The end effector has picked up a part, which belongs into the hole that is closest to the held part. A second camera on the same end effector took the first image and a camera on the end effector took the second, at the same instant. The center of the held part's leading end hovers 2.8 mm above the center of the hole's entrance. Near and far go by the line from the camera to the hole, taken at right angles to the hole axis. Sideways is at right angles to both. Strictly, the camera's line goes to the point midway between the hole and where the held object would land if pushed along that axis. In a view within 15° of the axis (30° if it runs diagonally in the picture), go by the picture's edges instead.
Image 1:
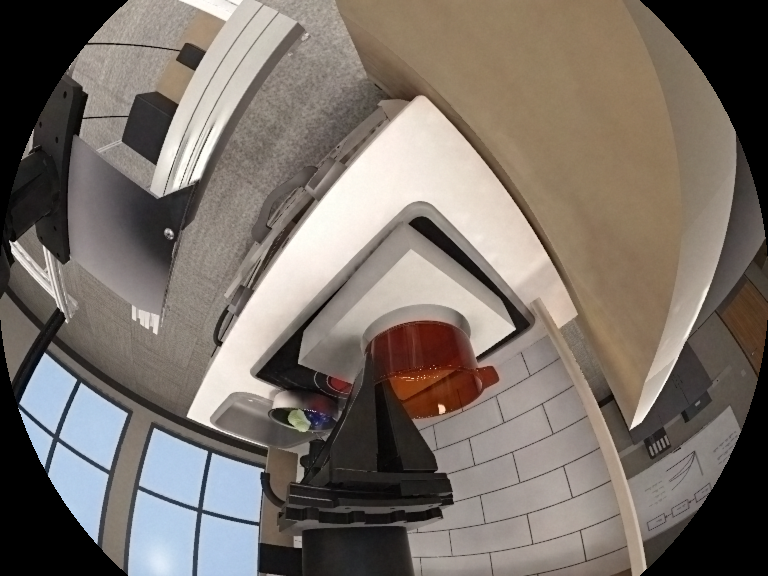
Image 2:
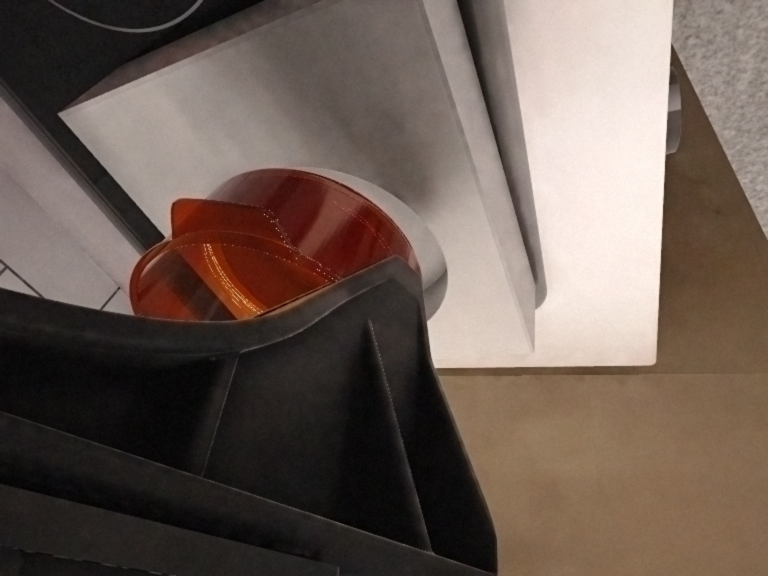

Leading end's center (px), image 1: (417, 352)
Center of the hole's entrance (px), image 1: (416, 344)
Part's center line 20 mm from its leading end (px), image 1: (420, 375)
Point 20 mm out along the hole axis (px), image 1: (420, 366)
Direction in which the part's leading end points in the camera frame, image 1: [-0.03, -0.68, 0.73]
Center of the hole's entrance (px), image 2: (330, 267)
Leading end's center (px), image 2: (311, 266)
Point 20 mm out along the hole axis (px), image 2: (313, 310)
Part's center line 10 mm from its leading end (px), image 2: (300, 285)
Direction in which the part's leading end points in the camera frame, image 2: [0.24, -0.69, 0.69]
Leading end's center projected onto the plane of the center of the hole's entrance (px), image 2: (313, 260)
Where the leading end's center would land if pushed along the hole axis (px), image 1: (416, 349)
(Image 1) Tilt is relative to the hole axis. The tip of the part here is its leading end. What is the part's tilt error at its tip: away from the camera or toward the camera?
The tip is off by 2° toward the camera.
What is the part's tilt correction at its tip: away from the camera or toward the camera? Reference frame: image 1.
The tip needs 2° away from the camera.
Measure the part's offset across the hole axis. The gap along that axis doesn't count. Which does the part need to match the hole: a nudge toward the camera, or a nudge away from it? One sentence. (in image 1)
It needs a nudge toward the camera.
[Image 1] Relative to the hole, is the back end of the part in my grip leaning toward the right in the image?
No
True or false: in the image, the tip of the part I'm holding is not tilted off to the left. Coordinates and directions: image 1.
True
